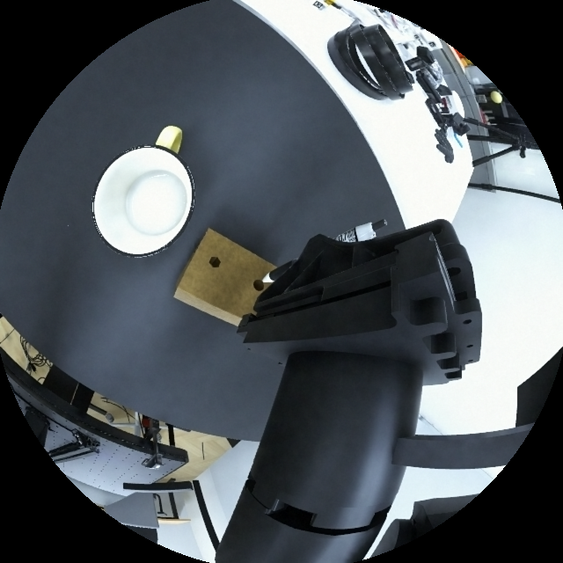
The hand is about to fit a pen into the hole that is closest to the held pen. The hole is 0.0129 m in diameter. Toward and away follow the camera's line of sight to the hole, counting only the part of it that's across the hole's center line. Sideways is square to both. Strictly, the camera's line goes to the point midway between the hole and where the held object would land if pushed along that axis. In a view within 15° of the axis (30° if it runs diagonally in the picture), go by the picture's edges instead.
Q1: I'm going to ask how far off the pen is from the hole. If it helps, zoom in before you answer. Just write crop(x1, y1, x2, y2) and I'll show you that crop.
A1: crop(210, 230, 310, 330)
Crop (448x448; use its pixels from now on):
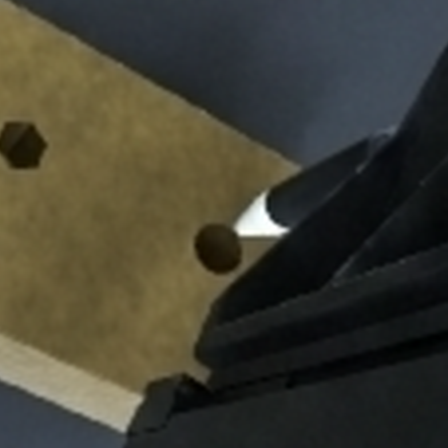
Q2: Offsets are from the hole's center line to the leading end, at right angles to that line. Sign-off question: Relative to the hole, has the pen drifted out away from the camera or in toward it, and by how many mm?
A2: Out away from the camera, 3.8 mm
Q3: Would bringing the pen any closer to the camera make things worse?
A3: No
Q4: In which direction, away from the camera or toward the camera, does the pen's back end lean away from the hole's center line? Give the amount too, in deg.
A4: 0 deg
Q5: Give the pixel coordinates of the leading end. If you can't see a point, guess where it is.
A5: (241,228)
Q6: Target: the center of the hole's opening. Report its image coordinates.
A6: (218,248)
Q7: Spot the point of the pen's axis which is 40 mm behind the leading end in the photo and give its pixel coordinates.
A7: (343,178)
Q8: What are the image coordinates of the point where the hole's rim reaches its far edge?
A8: (238,238)
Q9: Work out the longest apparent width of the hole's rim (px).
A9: 53 px
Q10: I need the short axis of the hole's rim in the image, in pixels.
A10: 45 px
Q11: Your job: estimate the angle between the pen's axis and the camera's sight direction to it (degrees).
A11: 35 deg
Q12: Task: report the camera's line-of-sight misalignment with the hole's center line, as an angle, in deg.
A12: 32 deg
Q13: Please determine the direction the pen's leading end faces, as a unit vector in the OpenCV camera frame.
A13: [-0.58, 0.25, 0.77]
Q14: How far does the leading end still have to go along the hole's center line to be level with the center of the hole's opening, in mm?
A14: 7.4 mm
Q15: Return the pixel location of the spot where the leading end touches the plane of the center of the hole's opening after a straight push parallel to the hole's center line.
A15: (226,236)
